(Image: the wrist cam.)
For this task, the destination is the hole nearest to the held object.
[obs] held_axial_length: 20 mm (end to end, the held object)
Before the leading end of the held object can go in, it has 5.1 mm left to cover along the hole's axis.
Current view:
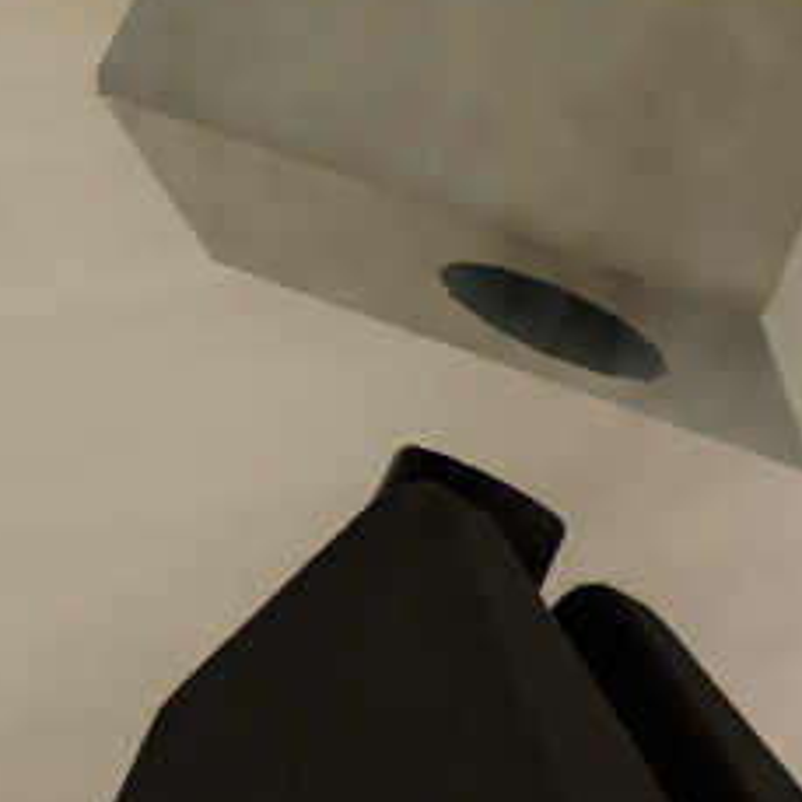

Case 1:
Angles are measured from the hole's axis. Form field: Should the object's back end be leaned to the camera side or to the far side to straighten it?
The back end should be leaned 4° to the camera side.

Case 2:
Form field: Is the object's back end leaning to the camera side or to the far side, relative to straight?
The back end leans 4° to the far side.
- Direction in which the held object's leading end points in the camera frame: [0.42, -0.83, 0.36]
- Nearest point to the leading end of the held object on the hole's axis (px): (493,457)
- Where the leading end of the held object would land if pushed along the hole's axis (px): (541,354)

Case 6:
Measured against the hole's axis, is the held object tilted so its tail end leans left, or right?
Left

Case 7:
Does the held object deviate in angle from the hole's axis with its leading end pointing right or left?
Right

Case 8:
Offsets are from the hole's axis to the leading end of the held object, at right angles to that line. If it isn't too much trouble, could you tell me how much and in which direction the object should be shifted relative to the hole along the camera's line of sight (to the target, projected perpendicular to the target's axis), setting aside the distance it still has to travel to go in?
5 mm toward the camera

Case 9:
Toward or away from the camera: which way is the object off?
Away from the camera
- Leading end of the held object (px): (483,486)
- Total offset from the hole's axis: 5 mm
